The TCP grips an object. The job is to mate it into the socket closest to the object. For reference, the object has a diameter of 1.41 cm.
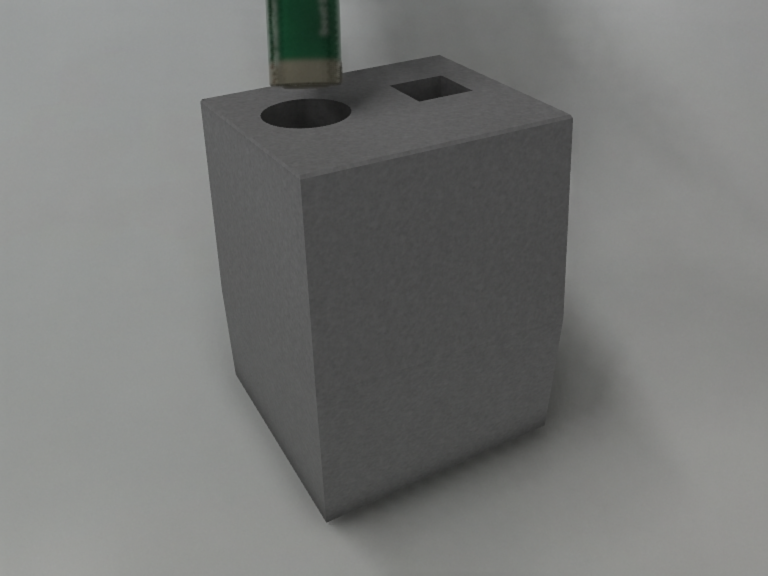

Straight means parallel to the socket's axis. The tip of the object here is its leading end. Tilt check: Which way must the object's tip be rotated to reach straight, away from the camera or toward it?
The tip must be rotated 19.5° away from the camera.
